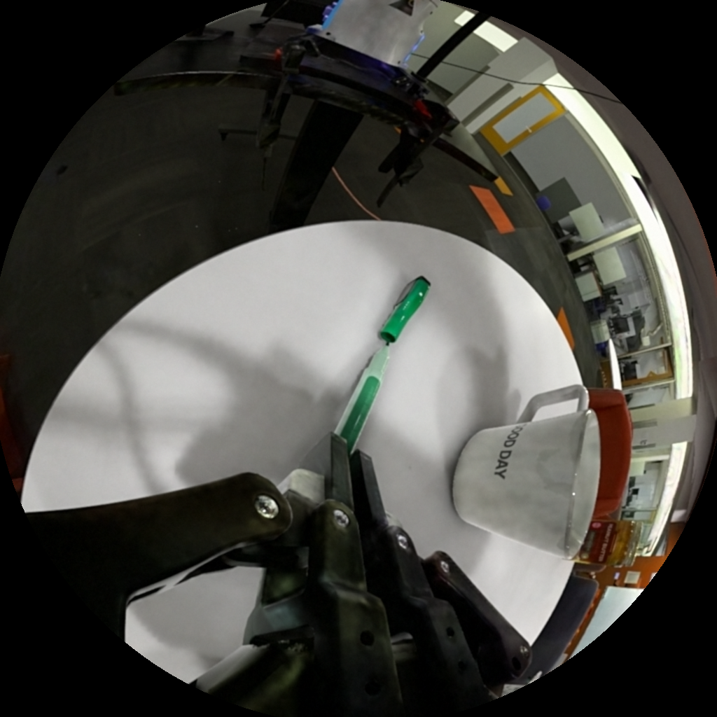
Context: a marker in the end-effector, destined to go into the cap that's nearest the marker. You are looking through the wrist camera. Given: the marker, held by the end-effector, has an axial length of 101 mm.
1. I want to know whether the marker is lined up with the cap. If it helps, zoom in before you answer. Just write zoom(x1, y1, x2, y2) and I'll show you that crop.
zoom(330, 300, 430, 400)
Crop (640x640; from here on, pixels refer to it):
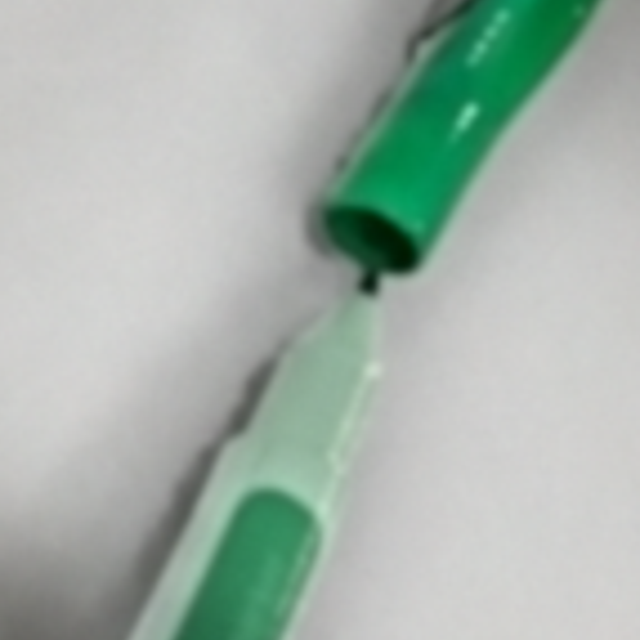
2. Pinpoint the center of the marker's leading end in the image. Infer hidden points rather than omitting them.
x=378, y=266
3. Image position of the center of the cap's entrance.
x=372, y=240
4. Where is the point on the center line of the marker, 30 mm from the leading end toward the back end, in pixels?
x=264, y=523
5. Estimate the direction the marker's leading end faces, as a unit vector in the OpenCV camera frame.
[0.37, -0.70, 0.61]
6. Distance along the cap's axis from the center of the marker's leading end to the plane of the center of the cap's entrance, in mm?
0.9 mm
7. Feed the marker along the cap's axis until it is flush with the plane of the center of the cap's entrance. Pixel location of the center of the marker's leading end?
x=382, y=259
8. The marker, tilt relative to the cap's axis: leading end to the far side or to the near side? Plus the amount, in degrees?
far side, 14°
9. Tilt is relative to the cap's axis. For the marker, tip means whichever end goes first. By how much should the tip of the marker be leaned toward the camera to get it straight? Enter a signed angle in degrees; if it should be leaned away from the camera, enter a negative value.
14°
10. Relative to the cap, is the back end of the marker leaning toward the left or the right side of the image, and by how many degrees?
Toward the right side, 5 degrees
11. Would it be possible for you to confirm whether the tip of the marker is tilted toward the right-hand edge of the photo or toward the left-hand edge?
It is tilted toward the left-hand edge.
